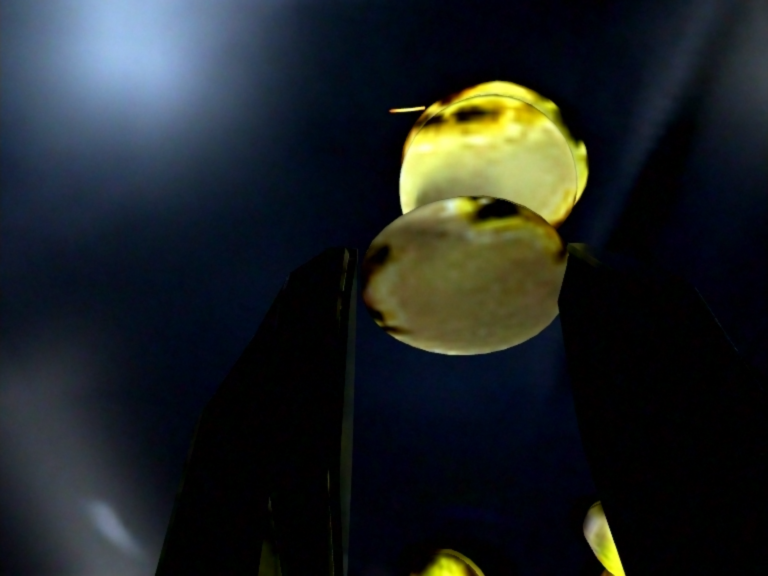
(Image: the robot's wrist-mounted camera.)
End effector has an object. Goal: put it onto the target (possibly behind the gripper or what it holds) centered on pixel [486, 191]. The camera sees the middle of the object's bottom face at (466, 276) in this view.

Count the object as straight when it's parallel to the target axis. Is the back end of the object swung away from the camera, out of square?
Yes
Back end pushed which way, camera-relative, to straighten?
Toward the camera.
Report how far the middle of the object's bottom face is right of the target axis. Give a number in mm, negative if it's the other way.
-4.7
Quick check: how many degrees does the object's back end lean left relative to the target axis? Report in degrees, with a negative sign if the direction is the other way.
1.5
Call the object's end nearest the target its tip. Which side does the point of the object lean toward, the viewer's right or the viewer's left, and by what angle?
The viewer's right, 1.5°
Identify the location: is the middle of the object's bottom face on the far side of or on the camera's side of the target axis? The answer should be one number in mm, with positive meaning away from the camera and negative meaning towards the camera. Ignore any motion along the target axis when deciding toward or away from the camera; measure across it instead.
5.0
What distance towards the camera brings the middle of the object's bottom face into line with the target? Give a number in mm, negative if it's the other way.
5.0
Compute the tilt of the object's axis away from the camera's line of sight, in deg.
39.8
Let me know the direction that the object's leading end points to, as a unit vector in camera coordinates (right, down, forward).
[0.09, -0.65, 0.75]
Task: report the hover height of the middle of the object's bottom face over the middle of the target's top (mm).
25.0
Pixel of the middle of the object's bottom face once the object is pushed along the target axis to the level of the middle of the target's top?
(464, 217)
